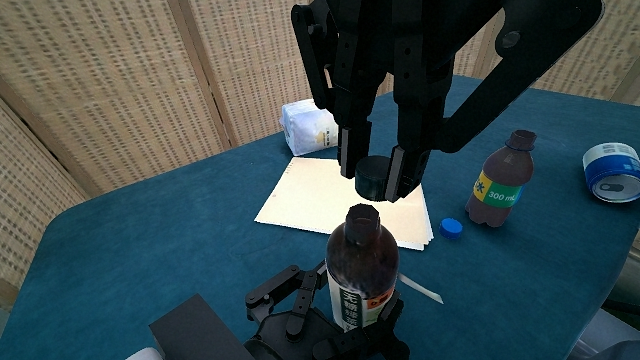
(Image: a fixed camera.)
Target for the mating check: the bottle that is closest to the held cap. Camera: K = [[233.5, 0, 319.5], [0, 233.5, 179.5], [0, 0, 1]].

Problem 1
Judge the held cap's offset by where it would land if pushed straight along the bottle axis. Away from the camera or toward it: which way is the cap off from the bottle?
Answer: away
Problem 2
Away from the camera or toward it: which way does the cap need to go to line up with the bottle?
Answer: toward
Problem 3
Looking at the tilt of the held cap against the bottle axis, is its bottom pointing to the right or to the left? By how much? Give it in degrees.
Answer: left, 1°
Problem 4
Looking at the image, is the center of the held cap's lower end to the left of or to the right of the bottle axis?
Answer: right
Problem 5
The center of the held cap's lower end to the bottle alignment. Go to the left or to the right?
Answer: left
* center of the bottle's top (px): (363, 214)
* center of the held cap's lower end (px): (375, 187)
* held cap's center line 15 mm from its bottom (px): (377, 170)
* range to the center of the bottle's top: 18.3 cm
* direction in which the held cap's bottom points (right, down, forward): [0.06, 0.79, 0.61]
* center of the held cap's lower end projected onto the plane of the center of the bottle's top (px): (373, 210)
